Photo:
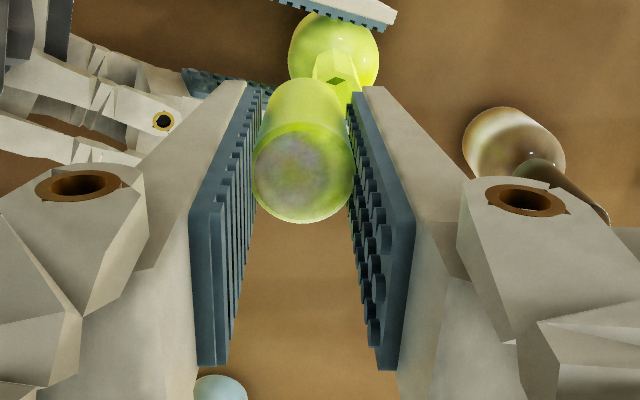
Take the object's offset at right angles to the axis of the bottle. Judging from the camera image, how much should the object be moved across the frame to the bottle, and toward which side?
7.8 mm toward the right
